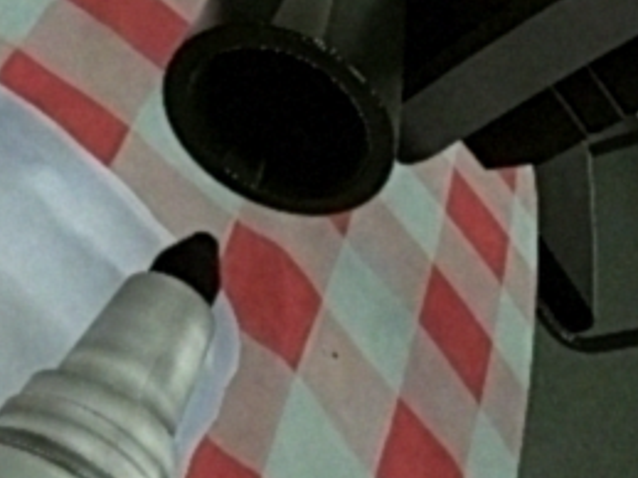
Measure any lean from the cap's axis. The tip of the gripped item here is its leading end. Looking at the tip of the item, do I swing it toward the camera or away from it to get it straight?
Away
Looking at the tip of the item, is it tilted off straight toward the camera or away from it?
Toward
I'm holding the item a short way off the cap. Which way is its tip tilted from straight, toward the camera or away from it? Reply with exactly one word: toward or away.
toward
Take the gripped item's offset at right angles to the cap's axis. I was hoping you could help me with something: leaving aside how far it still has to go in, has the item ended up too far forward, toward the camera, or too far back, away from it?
back
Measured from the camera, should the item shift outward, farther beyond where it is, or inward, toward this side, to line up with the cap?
Inward
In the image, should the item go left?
No
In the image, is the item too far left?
Yes
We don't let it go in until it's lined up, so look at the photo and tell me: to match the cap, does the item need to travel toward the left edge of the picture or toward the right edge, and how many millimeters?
Toward the right edge, 1.7 mm
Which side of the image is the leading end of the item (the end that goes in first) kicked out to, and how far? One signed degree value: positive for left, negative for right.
-5°
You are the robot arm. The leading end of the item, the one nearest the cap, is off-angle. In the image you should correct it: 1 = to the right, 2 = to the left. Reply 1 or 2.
2
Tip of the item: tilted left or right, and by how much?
Right by 5°
